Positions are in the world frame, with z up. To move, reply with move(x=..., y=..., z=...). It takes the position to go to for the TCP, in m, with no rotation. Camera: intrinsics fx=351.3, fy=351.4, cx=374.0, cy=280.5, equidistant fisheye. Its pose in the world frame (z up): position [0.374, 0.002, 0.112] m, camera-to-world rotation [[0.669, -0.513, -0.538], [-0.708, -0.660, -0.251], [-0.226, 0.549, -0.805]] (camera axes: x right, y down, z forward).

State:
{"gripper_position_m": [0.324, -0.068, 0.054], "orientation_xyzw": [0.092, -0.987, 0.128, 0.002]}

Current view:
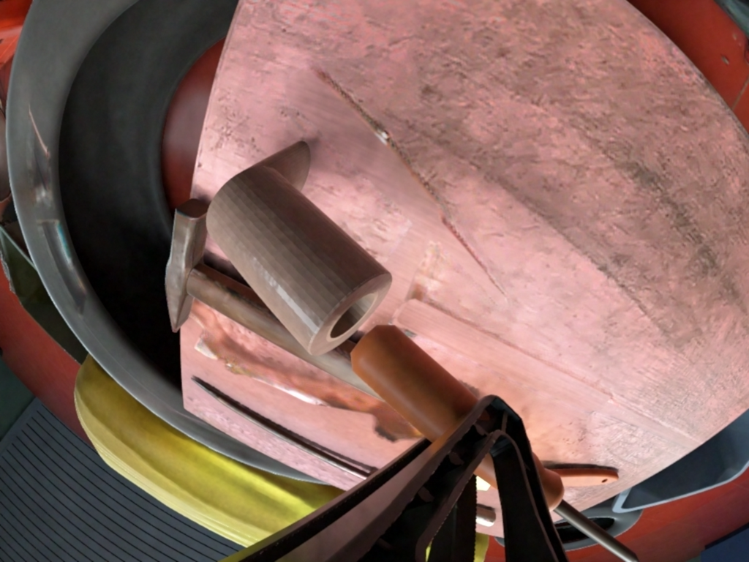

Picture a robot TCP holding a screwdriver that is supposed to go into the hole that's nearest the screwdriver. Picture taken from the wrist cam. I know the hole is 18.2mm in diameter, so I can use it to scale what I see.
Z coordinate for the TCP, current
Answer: 0.054
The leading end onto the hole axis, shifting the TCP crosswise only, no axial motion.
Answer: move(x=0.319, y=-0.075, z=0.045)
